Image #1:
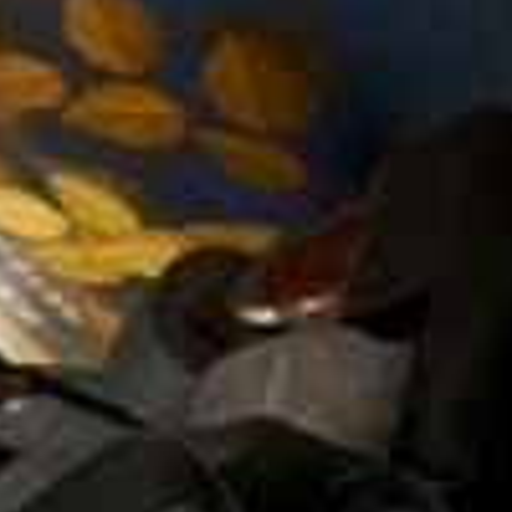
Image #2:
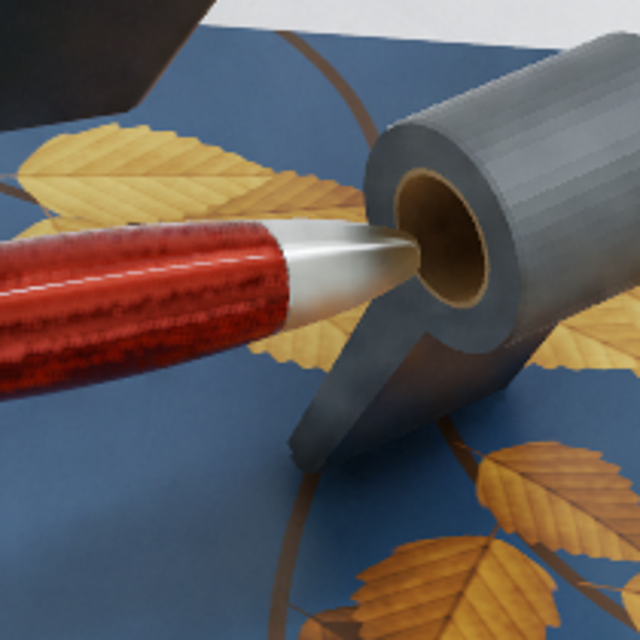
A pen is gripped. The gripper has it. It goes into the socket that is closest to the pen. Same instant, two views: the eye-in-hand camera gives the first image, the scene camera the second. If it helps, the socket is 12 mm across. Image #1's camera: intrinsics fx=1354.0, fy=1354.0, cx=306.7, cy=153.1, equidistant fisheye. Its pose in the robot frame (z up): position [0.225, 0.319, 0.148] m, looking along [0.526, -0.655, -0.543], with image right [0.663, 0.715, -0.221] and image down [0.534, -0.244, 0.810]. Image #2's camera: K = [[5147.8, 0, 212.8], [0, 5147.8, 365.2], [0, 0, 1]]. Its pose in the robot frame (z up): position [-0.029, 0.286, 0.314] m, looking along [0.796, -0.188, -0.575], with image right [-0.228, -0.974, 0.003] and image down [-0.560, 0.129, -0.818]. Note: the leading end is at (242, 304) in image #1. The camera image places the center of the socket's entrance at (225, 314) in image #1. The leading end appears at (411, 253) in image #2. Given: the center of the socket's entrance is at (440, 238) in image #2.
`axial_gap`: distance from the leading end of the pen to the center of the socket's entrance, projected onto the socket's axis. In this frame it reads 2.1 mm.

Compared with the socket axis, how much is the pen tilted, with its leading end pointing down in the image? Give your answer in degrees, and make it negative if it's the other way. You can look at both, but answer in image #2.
12.0
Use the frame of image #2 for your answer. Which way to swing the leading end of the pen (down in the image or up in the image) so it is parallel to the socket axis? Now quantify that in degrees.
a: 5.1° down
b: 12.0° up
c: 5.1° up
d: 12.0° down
b
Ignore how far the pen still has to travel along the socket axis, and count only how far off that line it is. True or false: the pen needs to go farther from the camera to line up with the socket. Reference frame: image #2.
False
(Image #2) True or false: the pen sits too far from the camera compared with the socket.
True
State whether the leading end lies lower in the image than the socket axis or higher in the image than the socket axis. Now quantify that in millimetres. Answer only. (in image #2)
0 mm
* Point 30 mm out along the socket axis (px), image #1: (304, 231)
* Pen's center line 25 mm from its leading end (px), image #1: (329, 271)
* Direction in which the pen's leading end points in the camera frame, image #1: [-0.48, 0.26, 0.84]
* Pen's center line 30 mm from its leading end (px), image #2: (109, 305)
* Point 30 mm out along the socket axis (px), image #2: (167, 358)
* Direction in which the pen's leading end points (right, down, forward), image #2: [0.87, -0.16, 0.47]
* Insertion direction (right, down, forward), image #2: [0.79, -0.35, 0.50]
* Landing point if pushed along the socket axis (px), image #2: (429, 245)
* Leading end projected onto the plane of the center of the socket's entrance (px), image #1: (237, 309)
